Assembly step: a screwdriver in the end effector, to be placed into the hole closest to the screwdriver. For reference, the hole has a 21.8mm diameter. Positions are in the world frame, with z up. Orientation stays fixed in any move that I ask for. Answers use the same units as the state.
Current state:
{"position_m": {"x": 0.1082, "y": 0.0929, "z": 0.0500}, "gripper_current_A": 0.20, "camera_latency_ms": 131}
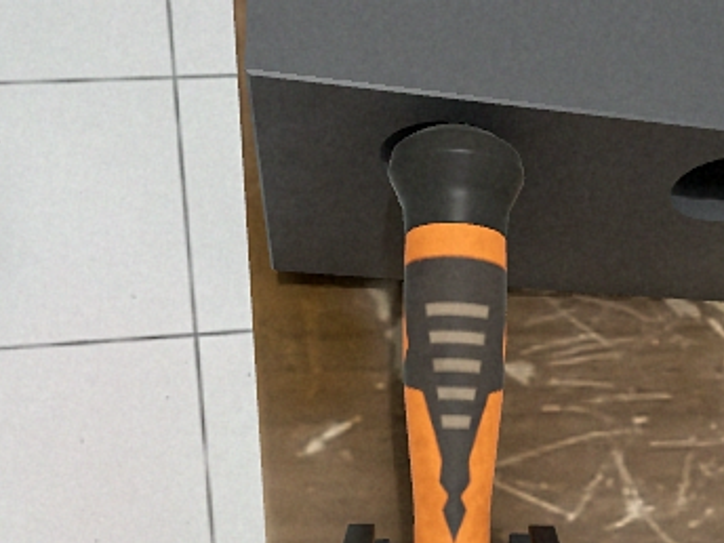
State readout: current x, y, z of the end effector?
{"x": 0.1082, "y": 0.0929, "z": 0.0500}
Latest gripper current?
0.20 A
